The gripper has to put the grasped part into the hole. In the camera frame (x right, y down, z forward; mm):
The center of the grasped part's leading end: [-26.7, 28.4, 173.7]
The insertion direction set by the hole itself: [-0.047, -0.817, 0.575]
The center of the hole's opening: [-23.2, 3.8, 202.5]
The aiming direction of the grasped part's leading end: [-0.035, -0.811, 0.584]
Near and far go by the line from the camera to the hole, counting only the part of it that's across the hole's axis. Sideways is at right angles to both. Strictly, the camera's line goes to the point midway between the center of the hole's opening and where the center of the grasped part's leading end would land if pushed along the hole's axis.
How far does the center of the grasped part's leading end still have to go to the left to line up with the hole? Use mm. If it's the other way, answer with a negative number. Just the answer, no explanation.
-6
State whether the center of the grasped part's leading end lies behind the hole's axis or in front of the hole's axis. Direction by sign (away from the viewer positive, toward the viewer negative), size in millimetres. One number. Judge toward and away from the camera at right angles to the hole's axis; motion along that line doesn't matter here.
-9
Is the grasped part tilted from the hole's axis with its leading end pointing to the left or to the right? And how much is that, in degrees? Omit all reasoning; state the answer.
0.7° right
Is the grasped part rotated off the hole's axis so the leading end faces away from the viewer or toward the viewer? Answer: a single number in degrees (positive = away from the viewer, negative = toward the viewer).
+0.6
